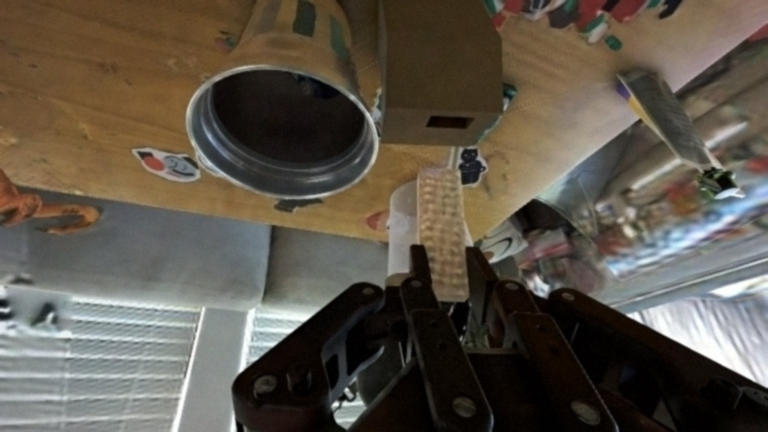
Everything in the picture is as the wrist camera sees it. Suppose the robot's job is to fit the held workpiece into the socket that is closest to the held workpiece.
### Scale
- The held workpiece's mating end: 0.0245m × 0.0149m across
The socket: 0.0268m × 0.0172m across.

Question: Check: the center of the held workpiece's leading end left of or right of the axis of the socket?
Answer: left
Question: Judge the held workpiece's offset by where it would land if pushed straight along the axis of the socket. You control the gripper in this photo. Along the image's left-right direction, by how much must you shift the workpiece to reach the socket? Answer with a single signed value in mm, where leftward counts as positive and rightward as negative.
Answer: -7.1 mm
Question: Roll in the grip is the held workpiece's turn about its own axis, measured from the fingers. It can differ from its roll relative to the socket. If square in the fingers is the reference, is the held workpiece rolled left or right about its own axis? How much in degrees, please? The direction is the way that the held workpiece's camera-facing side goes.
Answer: left, 1°
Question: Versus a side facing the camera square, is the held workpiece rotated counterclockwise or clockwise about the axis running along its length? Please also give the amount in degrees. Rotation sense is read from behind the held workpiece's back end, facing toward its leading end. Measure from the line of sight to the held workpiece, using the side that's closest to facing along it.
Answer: clockwise, 9°
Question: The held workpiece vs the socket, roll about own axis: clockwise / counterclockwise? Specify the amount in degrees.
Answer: counterclockwise, 5°
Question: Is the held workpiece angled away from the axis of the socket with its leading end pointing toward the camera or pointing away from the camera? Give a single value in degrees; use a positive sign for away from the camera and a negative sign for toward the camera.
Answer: +20
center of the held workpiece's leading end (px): [437, 175]
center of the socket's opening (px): [449, 122]
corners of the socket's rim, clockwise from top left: [430, 115], [475, 117], [466, 128], [425, 127]
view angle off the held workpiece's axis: 56°
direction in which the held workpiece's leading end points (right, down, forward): [0.04, -0.89, 0.45]
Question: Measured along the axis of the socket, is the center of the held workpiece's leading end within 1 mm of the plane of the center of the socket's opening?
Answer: no
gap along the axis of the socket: 32.8 mm
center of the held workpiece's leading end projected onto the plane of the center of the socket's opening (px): [437, 123]
